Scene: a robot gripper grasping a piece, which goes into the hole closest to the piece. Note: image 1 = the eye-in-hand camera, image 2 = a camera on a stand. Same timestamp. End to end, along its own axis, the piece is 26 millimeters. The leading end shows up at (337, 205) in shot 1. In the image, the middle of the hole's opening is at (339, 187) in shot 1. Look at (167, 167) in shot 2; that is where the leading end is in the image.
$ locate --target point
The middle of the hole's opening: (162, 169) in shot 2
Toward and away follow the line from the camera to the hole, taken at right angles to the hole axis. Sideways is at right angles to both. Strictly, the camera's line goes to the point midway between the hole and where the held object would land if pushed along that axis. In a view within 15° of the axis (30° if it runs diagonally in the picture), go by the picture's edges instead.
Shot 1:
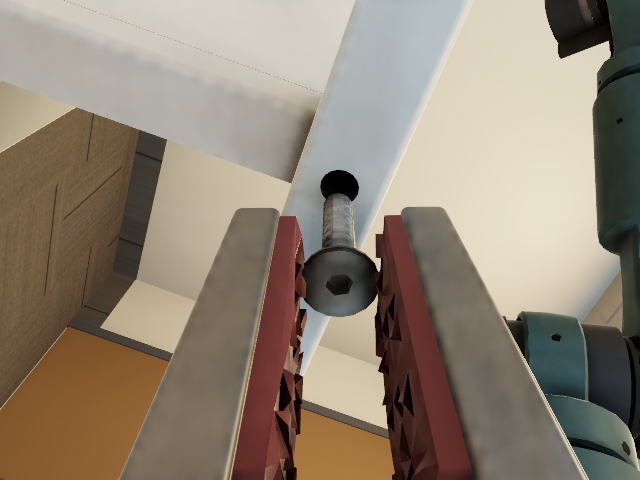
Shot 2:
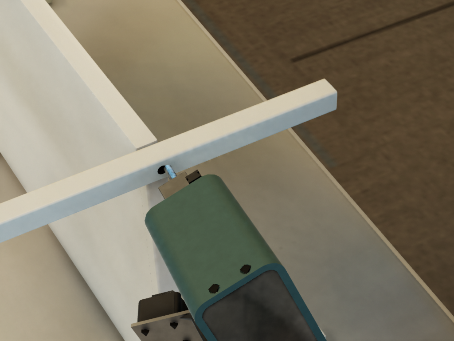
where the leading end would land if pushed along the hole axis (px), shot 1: (338, 203)
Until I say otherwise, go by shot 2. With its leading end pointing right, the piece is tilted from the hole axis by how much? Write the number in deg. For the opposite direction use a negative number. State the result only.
5
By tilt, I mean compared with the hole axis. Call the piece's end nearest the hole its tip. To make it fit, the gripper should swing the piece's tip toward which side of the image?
Left
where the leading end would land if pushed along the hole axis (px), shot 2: (166, 167)
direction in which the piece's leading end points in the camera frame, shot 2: [-0.38, -0.56, 0.74]
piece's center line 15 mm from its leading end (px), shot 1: (338, 245)
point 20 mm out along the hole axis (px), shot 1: (321, 252)
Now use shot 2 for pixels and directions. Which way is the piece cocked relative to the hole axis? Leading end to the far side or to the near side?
far side
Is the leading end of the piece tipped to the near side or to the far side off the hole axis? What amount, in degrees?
far side, 8 deg
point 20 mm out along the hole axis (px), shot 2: (178, 190)
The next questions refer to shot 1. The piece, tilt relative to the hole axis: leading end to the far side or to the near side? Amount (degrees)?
far side, 7 deg
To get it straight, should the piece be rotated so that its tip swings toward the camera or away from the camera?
Toward the camera
